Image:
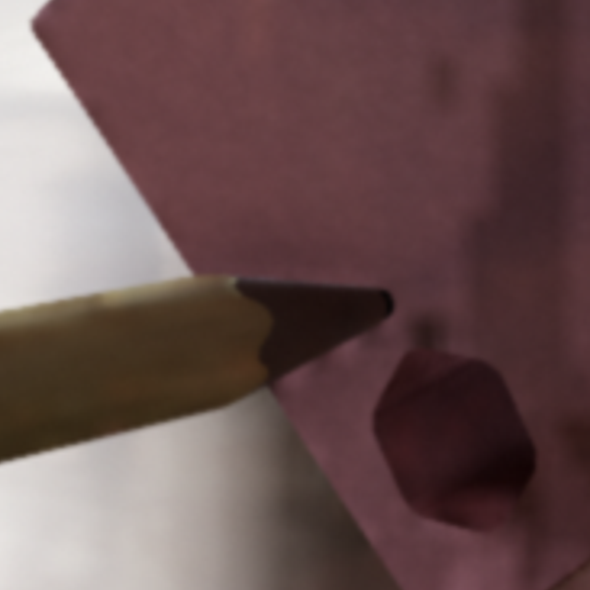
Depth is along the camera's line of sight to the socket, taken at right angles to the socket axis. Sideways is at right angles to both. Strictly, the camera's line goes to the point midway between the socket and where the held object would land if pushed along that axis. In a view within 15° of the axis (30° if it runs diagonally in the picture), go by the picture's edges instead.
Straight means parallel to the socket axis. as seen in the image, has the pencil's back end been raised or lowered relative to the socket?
it's been raised.

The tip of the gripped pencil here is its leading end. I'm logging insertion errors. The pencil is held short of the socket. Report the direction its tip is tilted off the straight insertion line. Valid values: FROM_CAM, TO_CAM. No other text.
FROM_CAM

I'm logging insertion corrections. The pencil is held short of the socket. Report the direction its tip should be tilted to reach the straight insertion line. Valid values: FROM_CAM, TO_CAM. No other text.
TO_CAM

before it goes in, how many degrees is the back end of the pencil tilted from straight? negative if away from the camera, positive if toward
+4°

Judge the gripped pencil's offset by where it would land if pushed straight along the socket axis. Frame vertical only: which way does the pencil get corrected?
Toward the bottom

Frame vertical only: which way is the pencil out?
Toward the top

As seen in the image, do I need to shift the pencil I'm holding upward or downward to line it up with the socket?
downward
